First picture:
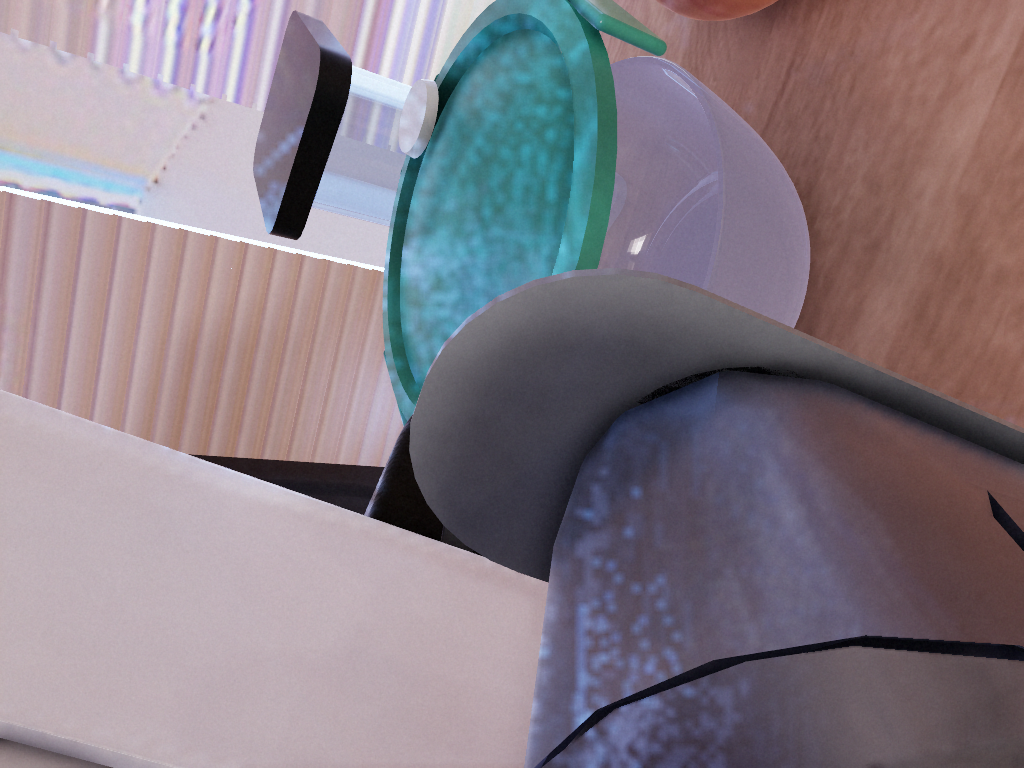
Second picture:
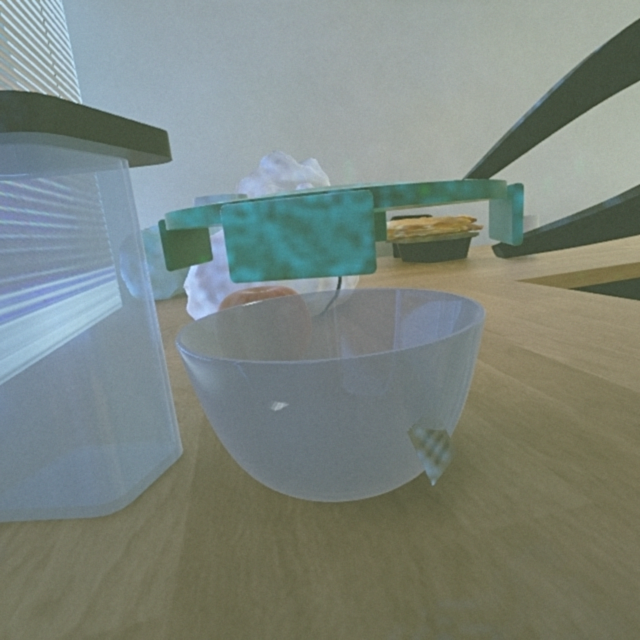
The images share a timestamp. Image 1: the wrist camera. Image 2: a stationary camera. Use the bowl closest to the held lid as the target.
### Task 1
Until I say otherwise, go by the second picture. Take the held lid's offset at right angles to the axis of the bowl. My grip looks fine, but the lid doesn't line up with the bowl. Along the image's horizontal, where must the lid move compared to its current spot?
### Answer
To the left of it.
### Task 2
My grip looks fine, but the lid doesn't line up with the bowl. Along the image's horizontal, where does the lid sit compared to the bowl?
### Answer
To the right of it.
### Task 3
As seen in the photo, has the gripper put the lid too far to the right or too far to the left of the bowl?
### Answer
It has put it too far to the right.
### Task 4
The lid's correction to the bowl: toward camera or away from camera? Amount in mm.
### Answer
Toward camera, 1.6 mm.
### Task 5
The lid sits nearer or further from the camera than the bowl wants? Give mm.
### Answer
Further, 1.6 mm.
